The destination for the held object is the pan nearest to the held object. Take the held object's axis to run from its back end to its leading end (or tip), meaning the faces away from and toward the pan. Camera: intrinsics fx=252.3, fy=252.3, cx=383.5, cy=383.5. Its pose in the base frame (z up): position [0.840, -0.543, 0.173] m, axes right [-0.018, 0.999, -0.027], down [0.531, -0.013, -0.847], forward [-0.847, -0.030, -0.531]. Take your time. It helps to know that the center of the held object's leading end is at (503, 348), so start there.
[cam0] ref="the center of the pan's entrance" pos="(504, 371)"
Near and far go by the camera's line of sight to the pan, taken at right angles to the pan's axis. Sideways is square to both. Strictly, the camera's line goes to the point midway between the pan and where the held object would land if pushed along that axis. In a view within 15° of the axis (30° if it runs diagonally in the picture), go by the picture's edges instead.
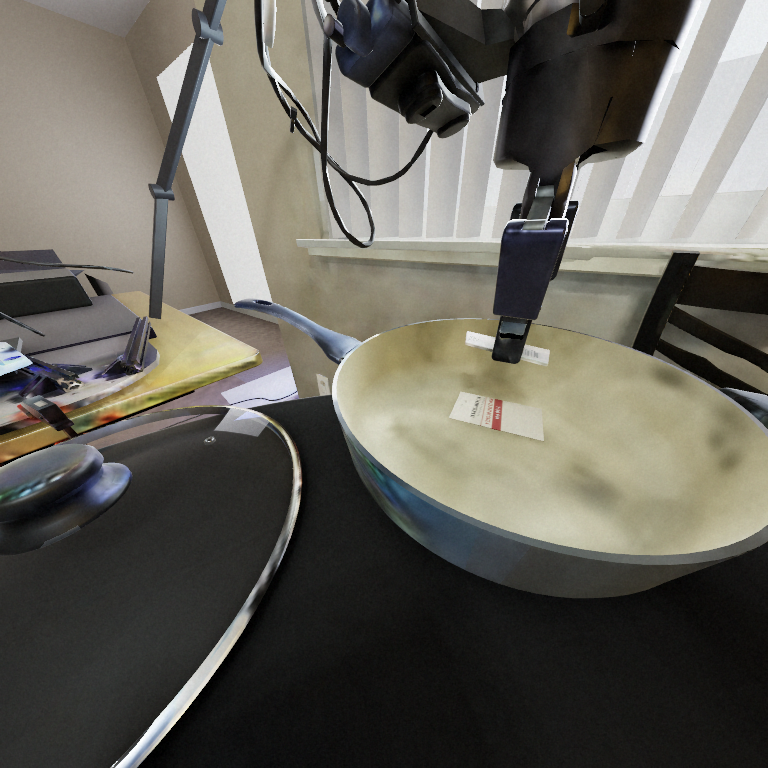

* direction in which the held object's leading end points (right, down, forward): [-0.05, 0.83, 0.56]
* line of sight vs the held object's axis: 68°
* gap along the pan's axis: 7 mm
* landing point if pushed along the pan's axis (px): (501, 356)
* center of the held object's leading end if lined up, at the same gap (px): (506, 363)
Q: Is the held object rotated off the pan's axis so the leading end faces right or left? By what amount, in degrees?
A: 5° left
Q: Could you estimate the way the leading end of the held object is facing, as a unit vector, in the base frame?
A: [-0.04, -0.08, -1.00]
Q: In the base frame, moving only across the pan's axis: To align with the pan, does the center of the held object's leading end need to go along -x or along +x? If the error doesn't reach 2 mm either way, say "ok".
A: +x
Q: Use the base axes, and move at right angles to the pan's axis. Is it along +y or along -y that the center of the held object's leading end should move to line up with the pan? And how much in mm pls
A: 8 mm -y
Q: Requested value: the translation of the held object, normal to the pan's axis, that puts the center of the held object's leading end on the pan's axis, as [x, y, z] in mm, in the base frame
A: [27.6, -8.0, 0.0]
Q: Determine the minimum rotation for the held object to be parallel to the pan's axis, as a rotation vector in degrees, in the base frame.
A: [5, -2, 0]
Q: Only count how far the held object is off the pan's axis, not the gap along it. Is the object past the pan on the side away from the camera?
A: Yes
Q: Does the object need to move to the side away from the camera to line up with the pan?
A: No
